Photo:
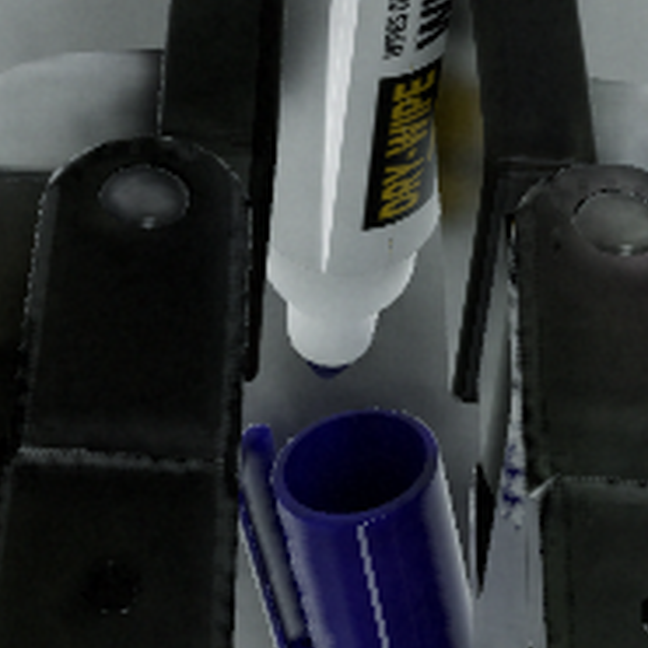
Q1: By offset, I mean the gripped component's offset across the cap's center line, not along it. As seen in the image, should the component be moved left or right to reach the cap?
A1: Right
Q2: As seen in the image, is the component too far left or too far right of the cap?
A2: Too far left
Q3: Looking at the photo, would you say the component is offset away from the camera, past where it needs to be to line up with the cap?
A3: No
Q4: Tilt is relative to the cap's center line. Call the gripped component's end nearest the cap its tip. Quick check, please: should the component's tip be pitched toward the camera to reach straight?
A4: Yes
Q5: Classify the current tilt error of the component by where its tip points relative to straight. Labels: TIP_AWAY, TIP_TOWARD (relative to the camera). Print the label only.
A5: TIP_AWAY
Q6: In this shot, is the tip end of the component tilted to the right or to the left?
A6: It's tilted to the left.
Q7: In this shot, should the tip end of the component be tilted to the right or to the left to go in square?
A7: It should be tilted to the right.
